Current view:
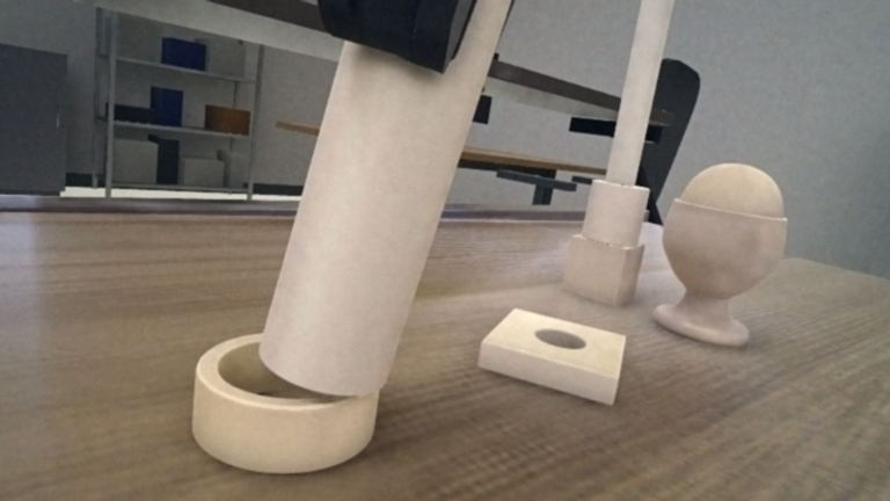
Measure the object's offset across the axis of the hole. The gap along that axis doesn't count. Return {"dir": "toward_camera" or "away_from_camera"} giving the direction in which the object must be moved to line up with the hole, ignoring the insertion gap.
{"dir": "away_from_camera"}

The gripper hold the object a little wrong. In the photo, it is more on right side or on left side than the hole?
Right side

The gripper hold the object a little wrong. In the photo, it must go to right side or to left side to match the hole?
Left side

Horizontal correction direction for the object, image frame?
left

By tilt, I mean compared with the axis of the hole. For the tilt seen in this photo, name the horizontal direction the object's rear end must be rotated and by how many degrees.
Left, 9°
